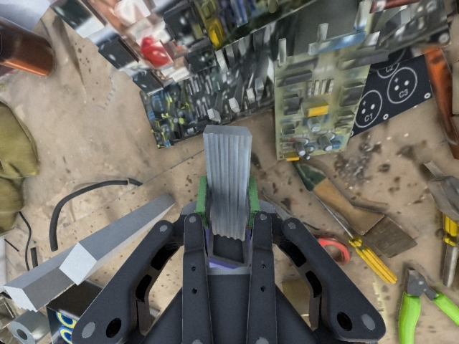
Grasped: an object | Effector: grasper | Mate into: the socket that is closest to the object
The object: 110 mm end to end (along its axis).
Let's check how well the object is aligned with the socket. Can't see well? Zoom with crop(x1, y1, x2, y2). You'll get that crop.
crop(100, 70, 330, 300)
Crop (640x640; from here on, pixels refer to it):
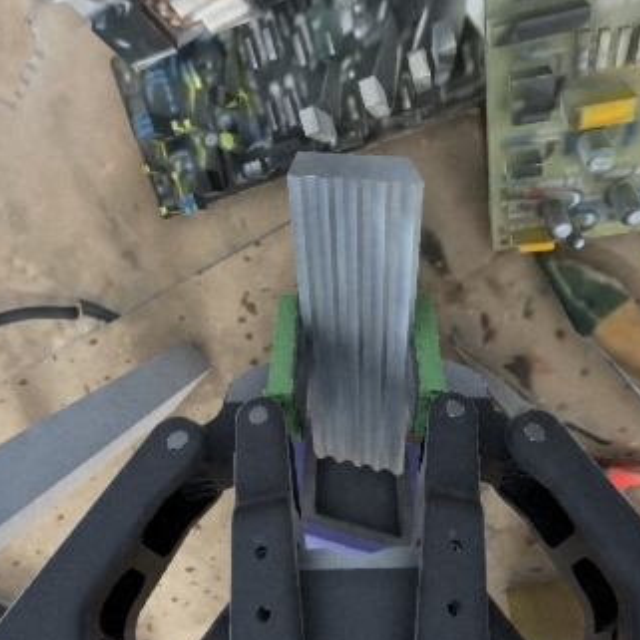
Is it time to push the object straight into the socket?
No. Swing the object's back end 14.8 degrees towards the camera, pivoting on its leading end. Shift the object 15.9 mm towards the camera. Then push it straight in.
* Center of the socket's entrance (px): [355, 483]
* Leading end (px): [356, 435]
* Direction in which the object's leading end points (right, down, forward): [0.01, 0.87, 0.50]
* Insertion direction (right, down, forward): [-0.02, 0.71, 0.71]
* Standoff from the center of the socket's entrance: 8.1 mm
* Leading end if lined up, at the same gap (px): [356, 475]
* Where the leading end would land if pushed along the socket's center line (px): [355, 443]
